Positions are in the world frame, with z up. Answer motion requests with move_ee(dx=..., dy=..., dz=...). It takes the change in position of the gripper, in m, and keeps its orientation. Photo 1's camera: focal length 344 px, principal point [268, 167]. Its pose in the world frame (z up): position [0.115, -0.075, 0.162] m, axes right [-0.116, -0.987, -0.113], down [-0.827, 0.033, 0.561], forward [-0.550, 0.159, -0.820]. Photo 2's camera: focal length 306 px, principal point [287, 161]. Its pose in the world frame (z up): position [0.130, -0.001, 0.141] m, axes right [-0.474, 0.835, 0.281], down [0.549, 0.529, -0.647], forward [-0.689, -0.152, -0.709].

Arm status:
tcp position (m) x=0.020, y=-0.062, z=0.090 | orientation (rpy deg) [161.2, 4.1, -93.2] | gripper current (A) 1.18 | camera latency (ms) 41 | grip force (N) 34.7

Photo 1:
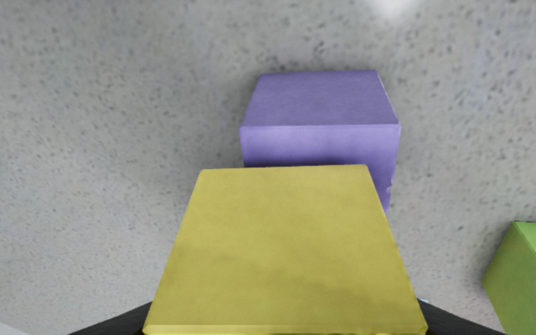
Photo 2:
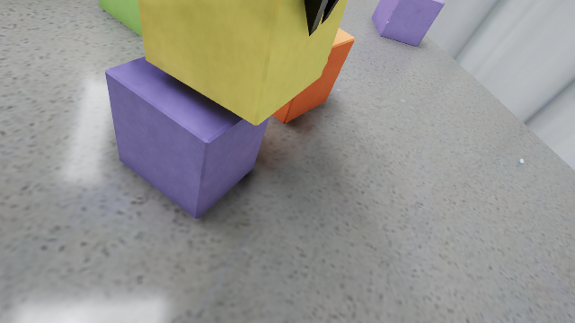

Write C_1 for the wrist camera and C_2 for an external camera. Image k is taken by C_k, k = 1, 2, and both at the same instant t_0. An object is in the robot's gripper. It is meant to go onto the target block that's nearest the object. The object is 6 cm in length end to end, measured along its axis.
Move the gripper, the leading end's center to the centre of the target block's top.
move_ee(dx=0.012, dy=-0.013, dz=-0.009)
